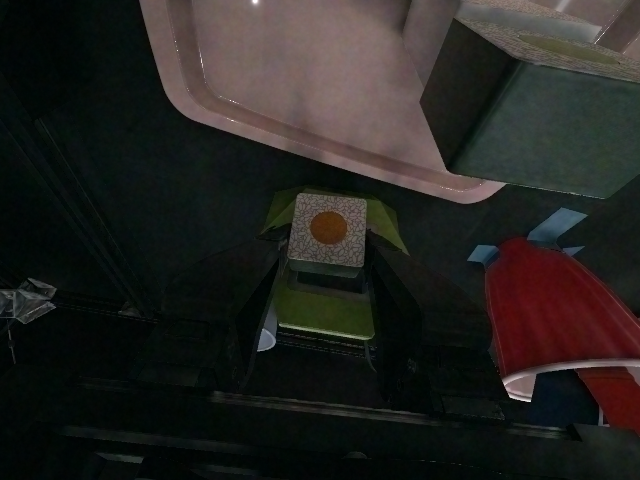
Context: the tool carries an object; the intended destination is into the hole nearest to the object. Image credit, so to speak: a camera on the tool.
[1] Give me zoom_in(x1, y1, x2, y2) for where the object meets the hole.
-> zoom_in(230, 160, 400, 330)
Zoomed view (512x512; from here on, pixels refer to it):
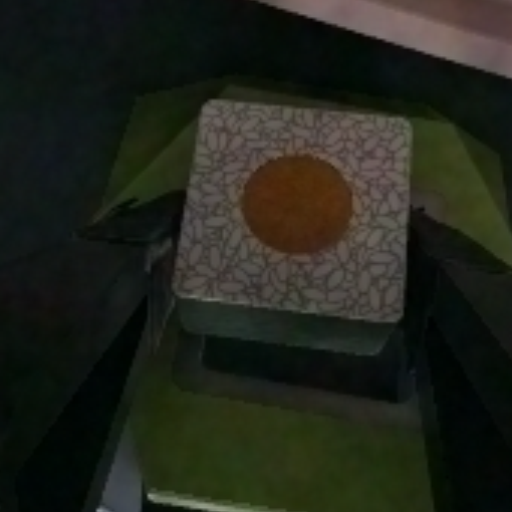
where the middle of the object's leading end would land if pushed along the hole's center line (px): x=285, y=265
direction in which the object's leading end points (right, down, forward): [-0.03, 0.38, 0.92]
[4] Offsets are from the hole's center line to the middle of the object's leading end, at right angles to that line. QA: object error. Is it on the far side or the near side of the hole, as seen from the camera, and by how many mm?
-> Far side, 1.6 mm
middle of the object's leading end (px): x=290, y=249
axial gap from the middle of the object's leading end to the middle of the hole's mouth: 8.4 mm
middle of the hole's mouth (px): x=317, y=285
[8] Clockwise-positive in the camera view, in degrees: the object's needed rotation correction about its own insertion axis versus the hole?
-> 2.1°
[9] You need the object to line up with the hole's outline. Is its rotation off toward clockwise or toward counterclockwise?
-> It's off toward counterclockwise.
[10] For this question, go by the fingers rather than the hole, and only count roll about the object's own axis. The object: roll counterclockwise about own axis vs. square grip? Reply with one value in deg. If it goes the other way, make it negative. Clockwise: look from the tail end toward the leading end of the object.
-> -0.7
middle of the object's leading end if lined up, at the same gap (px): x=324, y=270
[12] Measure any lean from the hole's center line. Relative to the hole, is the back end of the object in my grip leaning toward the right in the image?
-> No
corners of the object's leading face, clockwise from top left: x=208, y=153, x=391, y=173, x=381, y=356, x=179, y=333
